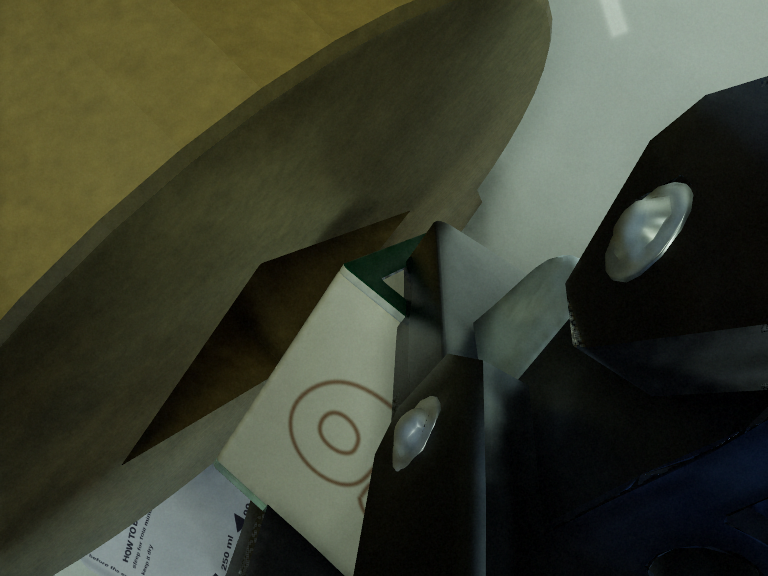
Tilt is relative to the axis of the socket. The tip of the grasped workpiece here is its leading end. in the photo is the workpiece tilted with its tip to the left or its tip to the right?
left
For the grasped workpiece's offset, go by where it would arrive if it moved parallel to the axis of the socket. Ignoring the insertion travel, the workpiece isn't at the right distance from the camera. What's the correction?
Bring it closer to the camera.
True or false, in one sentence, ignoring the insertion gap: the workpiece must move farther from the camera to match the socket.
False, it must not move farther from the camera.
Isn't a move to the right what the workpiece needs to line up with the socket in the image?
No
